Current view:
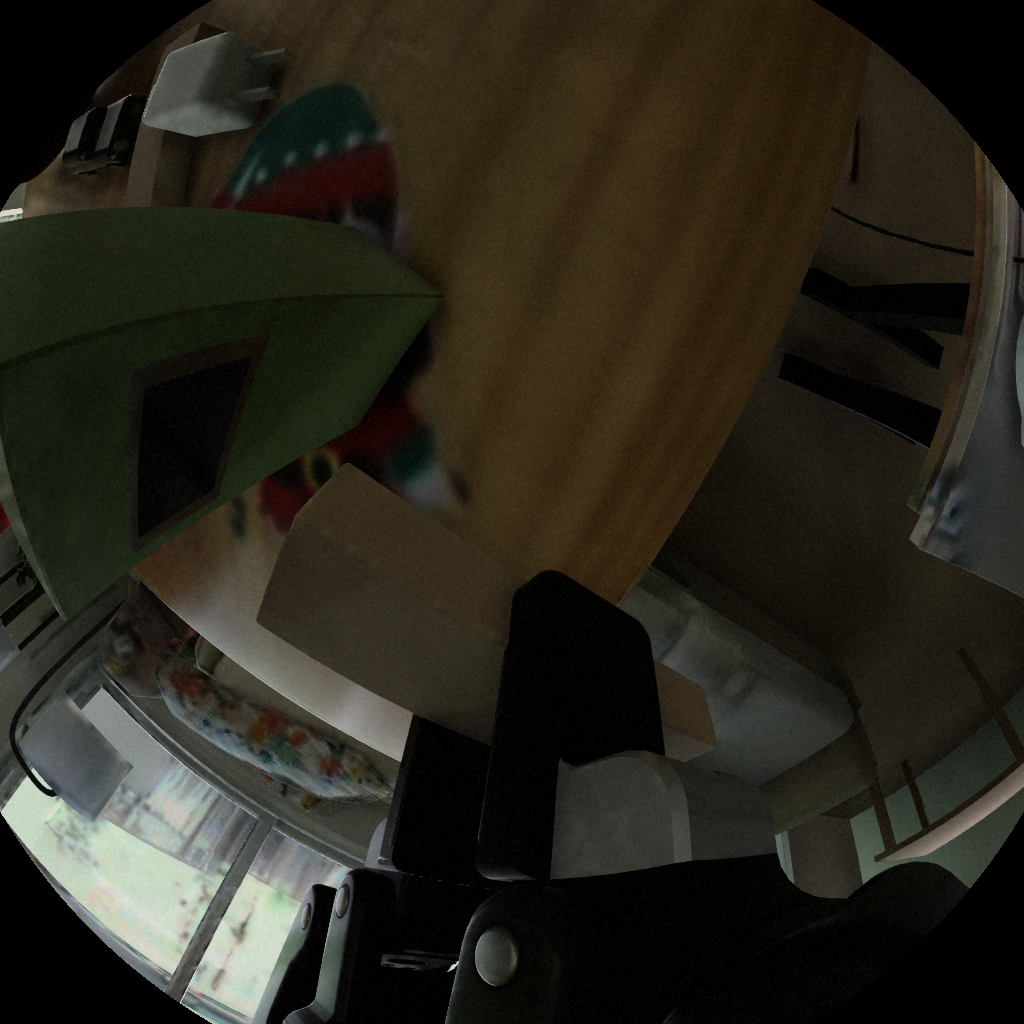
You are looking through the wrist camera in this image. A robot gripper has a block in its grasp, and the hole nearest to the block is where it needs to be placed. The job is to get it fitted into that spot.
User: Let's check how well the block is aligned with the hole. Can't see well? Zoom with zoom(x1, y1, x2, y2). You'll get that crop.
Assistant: zoom(90, 180, 700, 790)
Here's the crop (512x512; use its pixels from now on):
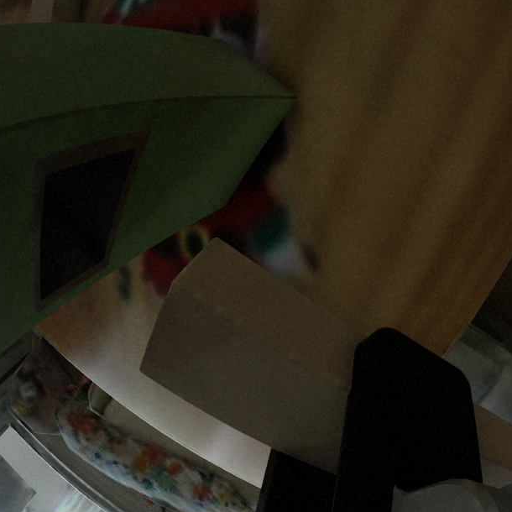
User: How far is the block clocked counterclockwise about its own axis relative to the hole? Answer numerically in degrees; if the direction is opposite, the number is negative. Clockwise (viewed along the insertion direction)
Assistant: -4
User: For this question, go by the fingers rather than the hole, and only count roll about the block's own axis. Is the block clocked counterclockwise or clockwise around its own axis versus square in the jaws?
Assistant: Clockwise
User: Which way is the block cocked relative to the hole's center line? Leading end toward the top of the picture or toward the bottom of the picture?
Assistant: Down
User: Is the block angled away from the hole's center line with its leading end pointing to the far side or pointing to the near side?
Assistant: Near side
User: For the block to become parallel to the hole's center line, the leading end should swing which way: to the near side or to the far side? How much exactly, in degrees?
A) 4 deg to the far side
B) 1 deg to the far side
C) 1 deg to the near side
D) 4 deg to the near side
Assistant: A
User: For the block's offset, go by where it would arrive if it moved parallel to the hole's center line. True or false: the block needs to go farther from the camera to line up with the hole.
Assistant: False
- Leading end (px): (171, 306)
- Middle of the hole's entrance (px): (80, 228)
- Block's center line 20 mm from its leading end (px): (273, 371)
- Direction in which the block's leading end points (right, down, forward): [-0.79, -0.55, -0.26]
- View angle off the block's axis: 82 deg
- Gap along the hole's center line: 18.1 mm
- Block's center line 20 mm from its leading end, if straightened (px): (264, 387)
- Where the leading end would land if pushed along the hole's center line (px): (103, 235)
